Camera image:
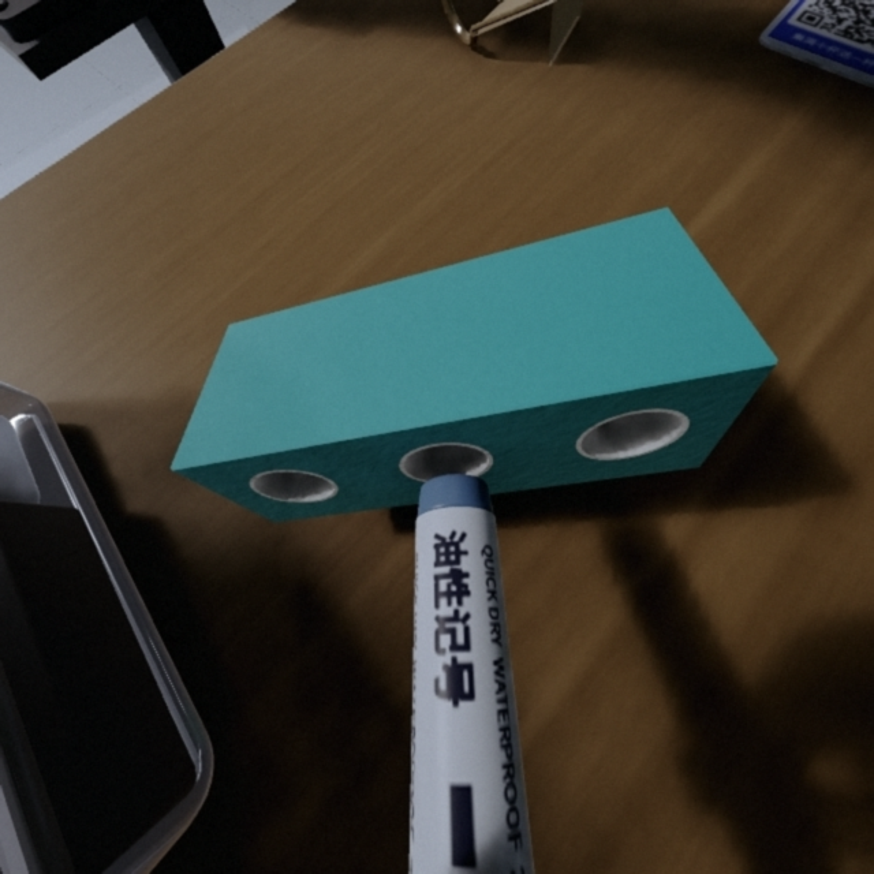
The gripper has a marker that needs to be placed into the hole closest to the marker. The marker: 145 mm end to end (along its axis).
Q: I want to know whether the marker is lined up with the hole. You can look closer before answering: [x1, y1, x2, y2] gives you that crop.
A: [310, 390, 750, 830]
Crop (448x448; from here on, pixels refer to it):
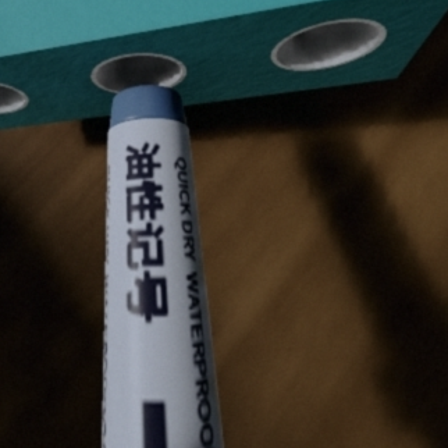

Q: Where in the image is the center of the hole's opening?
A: [138, 75]

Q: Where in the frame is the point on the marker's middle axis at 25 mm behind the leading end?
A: [152, 218]

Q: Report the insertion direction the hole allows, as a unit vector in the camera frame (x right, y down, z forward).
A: [-0.03, -0.84, 0.53]

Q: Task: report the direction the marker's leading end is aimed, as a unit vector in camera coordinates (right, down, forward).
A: [-0.02, -0.84, 0.54]

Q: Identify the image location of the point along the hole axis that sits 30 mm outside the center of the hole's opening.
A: [145, 224]

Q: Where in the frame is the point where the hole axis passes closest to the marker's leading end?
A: [139, 90]

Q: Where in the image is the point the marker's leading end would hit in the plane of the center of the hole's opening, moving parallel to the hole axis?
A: [145, 82]

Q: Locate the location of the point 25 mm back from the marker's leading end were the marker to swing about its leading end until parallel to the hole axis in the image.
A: [153, 218]

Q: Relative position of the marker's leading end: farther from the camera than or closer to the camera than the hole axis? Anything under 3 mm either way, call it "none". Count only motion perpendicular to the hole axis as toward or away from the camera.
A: Farther

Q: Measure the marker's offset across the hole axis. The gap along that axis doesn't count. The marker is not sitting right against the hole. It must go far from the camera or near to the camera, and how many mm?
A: Near to the camera, by 3.7 mm.

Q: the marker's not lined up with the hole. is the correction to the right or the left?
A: to the left
